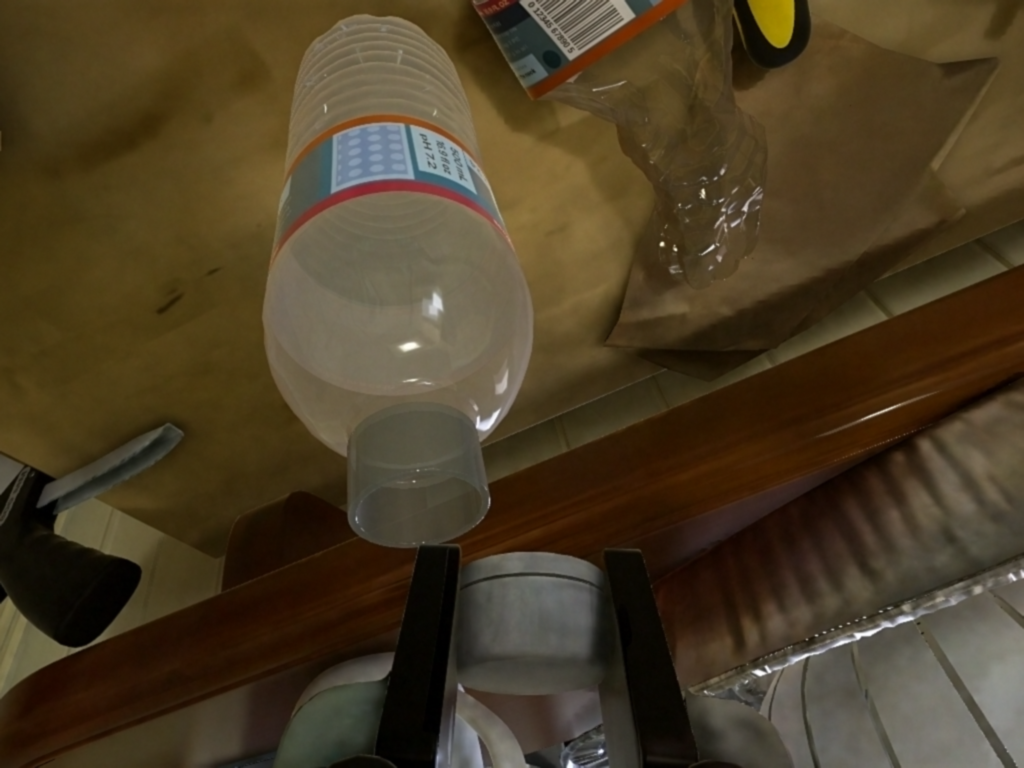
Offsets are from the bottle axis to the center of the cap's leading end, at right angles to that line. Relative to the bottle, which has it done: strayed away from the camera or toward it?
away

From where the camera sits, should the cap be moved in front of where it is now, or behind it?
in front

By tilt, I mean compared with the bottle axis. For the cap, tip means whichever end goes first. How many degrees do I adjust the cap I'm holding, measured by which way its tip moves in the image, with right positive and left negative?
-10.6°

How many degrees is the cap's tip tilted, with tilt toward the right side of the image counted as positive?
10.6°

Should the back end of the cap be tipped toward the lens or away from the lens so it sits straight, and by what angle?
Toward the lens, 4.1°

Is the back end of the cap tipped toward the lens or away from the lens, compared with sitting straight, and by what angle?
Away from the lens, 4.1°

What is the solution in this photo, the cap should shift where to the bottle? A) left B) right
A
